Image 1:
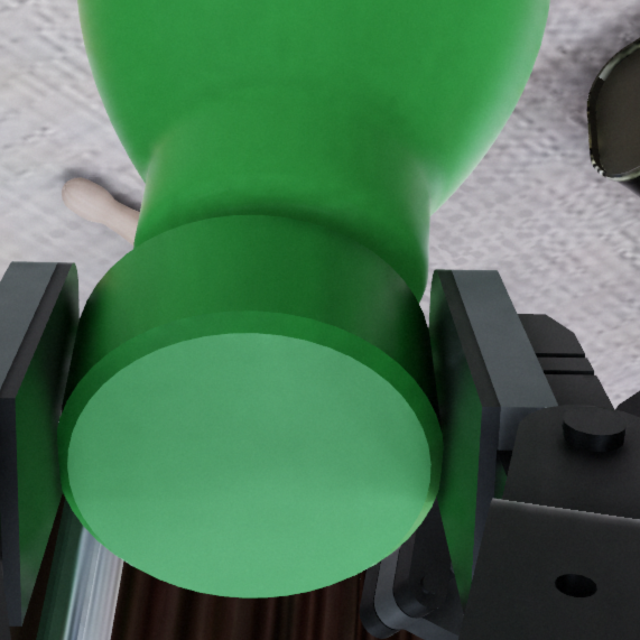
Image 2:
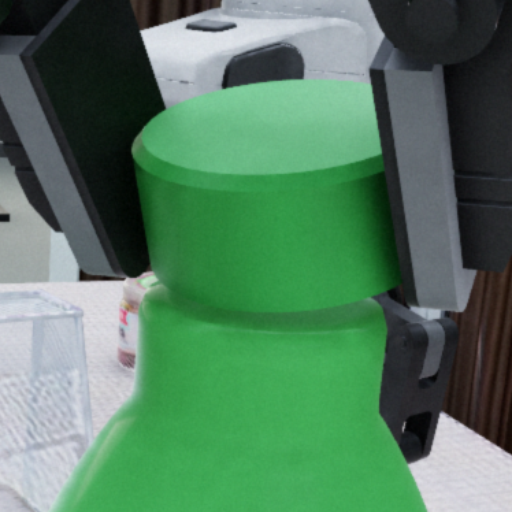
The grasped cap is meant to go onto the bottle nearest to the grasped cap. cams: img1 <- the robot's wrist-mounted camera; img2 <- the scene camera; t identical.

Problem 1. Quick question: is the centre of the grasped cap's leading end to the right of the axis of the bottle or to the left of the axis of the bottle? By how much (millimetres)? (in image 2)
3 mm right

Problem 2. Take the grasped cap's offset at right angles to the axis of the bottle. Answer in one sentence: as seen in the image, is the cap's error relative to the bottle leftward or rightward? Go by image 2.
Its error is rightward.

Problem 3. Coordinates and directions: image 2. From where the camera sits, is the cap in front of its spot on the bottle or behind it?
behind

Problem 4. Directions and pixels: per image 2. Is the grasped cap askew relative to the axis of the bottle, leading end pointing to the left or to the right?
Right

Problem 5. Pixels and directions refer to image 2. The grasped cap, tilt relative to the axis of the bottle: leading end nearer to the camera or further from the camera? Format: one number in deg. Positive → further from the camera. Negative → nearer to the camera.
+14

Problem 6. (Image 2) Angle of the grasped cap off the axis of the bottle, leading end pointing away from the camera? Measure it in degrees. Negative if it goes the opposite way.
+14

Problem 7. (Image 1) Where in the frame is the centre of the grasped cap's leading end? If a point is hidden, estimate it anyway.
[253, 360]

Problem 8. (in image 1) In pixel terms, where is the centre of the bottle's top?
[278, 284]

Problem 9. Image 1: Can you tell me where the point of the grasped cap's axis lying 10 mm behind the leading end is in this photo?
[251, 422]

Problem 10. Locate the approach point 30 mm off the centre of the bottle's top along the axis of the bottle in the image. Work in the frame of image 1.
[249, 527]

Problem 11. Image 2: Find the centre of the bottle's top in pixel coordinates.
[266, 299]

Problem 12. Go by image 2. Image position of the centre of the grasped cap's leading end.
[296, 241]

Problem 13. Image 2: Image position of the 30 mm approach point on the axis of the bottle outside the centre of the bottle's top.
[286, 79]

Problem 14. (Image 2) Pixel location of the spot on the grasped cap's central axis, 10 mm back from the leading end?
[289, 174]

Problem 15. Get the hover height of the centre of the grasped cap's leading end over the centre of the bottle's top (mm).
8

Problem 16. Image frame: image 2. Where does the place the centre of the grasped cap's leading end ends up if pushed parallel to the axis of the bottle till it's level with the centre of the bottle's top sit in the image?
[290, 296]

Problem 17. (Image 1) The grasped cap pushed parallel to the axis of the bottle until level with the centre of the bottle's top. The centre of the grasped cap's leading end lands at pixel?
[260, 303]
